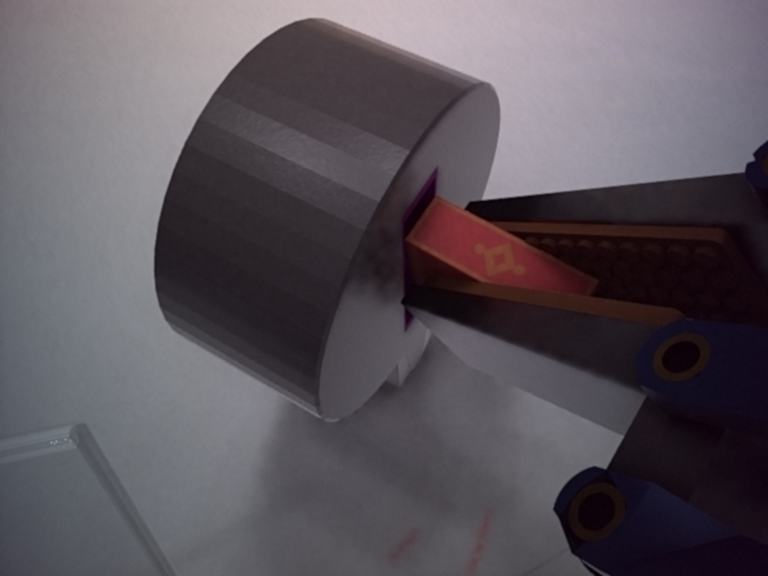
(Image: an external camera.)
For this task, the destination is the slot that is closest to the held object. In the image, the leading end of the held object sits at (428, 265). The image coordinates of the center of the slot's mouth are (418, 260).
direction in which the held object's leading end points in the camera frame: [-0.82, -0.48, 0.31]
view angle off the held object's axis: 74°
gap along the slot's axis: 3.3 mm
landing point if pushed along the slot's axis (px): (414, 258)
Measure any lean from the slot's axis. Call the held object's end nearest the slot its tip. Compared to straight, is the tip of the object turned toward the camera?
No
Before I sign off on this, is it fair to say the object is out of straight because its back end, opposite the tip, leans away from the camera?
No
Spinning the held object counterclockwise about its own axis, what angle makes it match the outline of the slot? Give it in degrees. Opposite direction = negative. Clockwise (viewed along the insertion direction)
-8
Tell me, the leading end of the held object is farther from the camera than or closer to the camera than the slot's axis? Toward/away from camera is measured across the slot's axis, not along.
closer
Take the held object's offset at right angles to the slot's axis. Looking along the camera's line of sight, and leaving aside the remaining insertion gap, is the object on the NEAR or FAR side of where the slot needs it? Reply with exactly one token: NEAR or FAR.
NEAR
